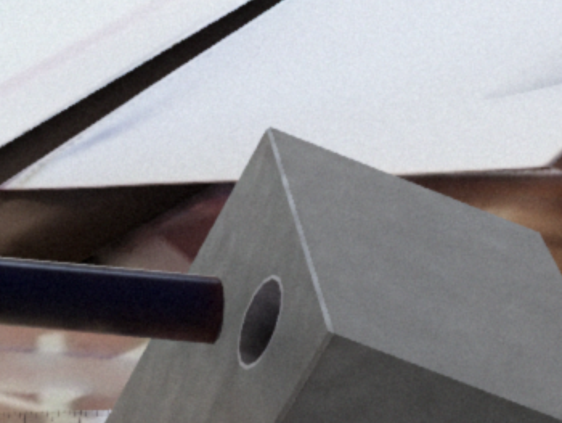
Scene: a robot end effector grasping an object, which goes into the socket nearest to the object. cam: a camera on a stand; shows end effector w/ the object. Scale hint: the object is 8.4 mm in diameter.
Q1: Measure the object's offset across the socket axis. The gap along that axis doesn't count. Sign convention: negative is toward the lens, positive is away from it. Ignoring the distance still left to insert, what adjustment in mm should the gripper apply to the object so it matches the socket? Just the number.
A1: -2.9
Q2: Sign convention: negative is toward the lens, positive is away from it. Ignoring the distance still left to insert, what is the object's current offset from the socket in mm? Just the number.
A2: 2.9
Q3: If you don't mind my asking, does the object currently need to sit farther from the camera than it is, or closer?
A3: closer
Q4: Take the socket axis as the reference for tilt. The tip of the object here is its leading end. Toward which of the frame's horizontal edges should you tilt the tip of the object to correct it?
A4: Toward the bottom edge
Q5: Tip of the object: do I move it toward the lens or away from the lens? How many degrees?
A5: Away from the lens, 8°
